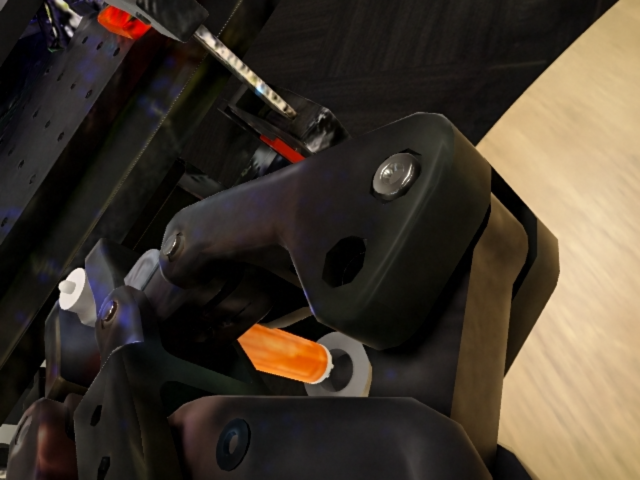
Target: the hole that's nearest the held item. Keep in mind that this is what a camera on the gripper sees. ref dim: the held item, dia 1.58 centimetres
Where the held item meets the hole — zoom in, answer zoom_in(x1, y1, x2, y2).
zoom_in(230, 270, 410, 450)
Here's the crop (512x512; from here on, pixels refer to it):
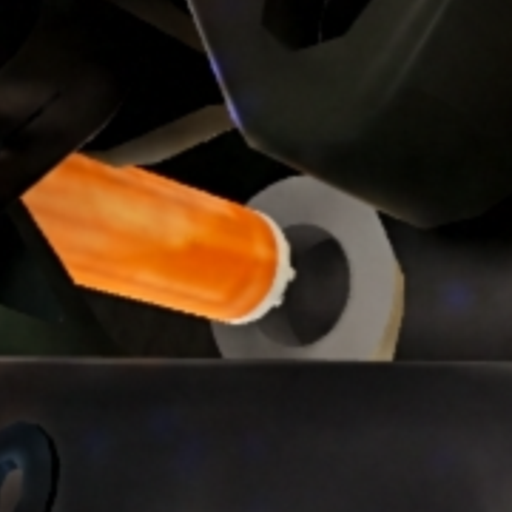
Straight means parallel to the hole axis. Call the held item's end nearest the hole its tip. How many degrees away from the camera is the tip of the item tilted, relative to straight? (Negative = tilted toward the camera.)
-1.9°
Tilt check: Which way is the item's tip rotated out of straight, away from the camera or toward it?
The tip is rotated 1.9° toward the camera.
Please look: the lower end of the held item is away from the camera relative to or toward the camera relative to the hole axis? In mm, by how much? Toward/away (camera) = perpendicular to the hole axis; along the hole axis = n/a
Away, 5.5 mm
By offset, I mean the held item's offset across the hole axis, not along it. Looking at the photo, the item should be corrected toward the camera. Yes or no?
Yes
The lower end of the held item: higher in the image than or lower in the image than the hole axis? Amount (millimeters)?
Higher, 0.1 mm
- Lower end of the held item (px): (262, 272)
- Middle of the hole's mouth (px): (297, 284)
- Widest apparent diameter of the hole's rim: 125 px
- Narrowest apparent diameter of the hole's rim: 101 px
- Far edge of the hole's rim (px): (250, 269)
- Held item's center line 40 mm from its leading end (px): (77, 215)
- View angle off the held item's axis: 36.8°
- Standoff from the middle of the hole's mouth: 1.6 mm
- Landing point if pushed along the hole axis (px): (268, 274)
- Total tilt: 1.9°
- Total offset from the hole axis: 5.5 mm
